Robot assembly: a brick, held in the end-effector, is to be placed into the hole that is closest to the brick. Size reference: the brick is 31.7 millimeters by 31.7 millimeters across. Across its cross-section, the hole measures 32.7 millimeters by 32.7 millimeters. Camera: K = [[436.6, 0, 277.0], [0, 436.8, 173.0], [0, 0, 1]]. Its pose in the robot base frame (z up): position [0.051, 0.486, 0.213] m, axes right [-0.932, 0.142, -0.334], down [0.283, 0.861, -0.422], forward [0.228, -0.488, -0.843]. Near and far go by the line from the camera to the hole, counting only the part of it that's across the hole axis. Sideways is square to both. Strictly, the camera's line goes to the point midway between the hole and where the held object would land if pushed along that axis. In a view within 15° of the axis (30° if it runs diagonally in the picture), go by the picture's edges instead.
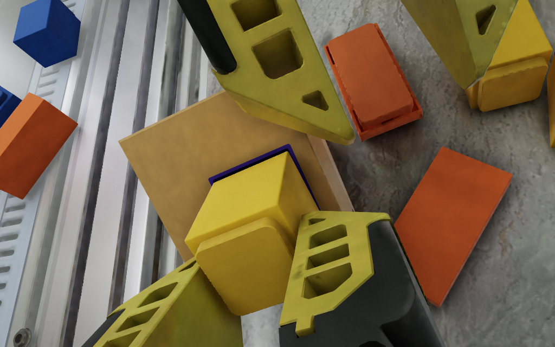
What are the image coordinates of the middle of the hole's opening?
[267, 202]

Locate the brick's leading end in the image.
[269, 201]

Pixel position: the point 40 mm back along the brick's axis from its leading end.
[253, 267]

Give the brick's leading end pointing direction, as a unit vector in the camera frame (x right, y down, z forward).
[0.10, -0.43, 0.90]

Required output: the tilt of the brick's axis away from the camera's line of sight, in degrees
30 deg

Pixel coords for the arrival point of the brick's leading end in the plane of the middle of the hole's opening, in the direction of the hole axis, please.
[270, 199]

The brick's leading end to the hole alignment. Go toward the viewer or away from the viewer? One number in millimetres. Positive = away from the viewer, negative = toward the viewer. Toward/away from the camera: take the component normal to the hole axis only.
2

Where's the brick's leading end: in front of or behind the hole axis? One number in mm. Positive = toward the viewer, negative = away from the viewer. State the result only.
2

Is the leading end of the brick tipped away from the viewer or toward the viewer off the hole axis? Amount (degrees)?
Toward, 7 deg

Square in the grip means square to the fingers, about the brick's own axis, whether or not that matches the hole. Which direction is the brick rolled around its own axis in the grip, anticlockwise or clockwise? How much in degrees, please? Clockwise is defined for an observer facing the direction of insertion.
Anticlockwise, 1 deg

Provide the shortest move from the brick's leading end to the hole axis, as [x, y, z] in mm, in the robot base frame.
[1.5, 0.5, -0.5]

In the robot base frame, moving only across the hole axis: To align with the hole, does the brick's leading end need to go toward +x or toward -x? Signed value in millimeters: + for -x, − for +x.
-2

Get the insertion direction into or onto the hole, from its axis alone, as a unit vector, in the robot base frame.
[0.00, -0.68, -0.73]

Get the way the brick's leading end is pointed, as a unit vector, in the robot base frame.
[-0.01, -0.79, -0.61]

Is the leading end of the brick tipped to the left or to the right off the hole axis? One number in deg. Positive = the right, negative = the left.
-6
